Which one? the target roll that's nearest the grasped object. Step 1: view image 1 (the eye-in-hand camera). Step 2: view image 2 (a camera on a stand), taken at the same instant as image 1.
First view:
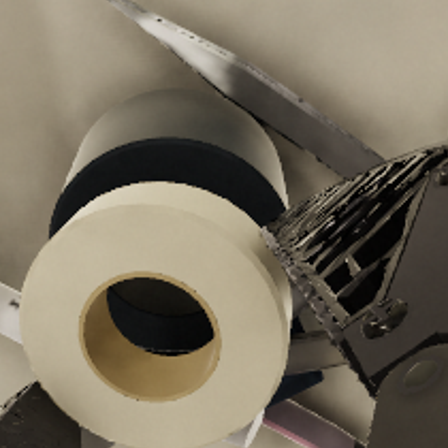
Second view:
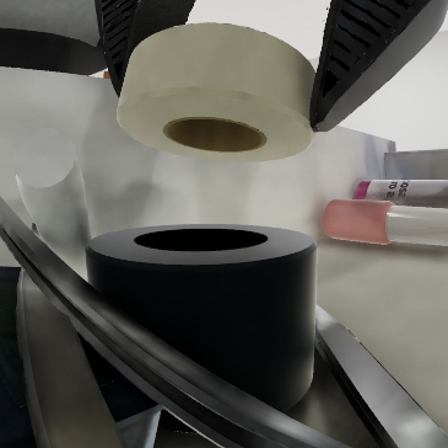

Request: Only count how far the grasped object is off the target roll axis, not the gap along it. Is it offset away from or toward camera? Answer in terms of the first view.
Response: Toward

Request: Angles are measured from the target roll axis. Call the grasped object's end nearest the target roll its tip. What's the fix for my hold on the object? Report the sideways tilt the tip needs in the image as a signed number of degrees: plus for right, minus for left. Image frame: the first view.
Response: -8°

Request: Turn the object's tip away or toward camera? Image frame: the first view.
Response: toward

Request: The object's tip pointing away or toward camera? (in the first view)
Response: away
